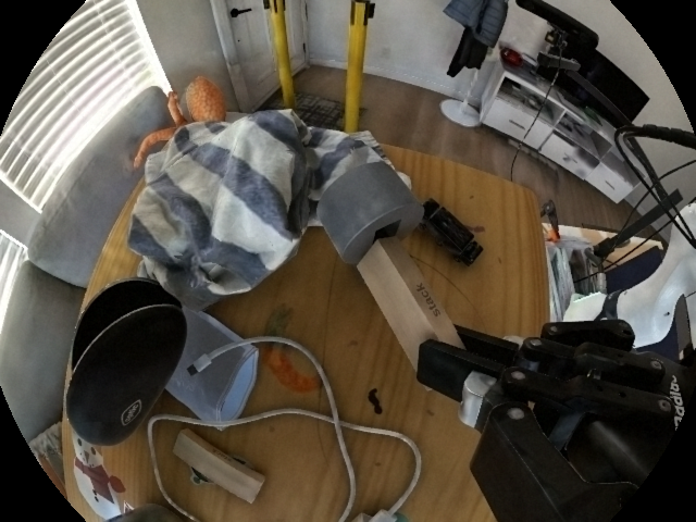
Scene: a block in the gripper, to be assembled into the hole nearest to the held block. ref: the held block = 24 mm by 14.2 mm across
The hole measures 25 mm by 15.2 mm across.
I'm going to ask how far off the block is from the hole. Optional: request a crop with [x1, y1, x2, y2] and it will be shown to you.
[290, 190, 460, 360]
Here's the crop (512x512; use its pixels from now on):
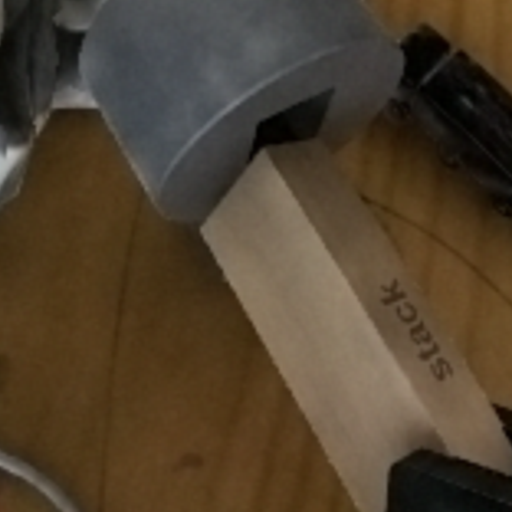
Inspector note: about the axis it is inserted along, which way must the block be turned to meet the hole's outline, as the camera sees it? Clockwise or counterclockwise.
counterclockwise
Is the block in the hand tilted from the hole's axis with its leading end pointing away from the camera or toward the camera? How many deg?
Away, 4 degrees
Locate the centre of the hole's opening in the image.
(286, 139)
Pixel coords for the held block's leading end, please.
(257, 183)
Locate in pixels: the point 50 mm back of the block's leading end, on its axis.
(409, 435)
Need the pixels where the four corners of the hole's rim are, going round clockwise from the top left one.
(258, 122), (337, 85), (309, 154), (241, 188)
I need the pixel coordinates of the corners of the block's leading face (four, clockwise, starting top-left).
(261, 145), (321, 136), (254, 215), (197, 229)
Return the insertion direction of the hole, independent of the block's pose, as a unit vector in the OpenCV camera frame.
[-0.48, -0.82, 0.32]
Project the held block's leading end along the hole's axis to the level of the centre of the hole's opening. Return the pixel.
(248, 169)
